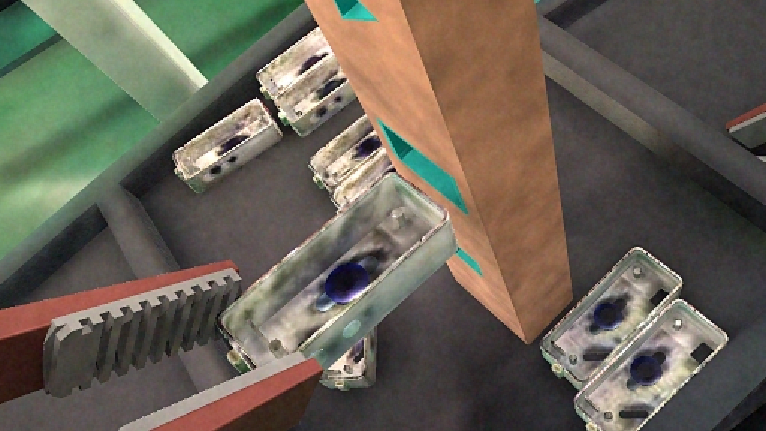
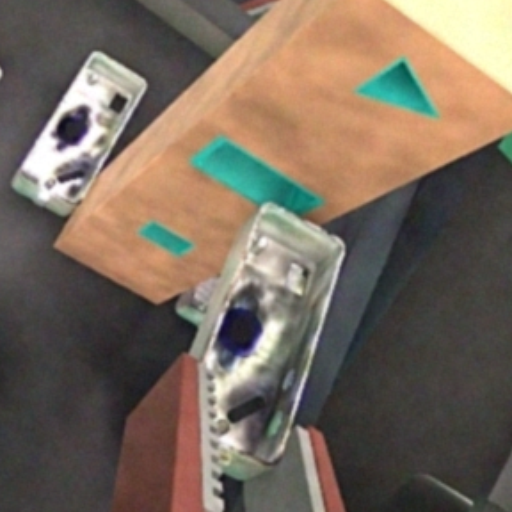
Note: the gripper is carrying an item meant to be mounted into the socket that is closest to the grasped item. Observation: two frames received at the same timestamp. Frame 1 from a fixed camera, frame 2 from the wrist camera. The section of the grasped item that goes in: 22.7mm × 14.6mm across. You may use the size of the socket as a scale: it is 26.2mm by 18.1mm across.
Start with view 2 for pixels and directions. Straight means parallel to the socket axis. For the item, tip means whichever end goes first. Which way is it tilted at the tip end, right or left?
left

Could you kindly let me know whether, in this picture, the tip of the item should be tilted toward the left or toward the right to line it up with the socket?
The tip should be tilted toward the right.

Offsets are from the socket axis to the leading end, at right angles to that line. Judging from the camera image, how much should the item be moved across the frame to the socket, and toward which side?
13 mm toward the left

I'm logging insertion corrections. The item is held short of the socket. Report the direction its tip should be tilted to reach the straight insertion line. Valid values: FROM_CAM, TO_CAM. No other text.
TO_CAM

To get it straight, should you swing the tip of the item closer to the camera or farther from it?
closer

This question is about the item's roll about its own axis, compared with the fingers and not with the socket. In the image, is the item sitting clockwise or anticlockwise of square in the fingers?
anticlockwise

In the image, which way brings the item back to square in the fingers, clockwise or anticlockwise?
clockwise

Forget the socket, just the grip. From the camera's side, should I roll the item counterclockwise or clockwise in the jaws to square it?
clockwise

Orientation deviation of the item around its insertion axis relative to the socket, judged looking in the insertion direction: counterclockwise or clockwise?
counterclockwise

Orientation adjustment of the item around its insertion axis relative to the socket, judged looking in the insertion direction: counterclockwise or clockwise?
clockwise
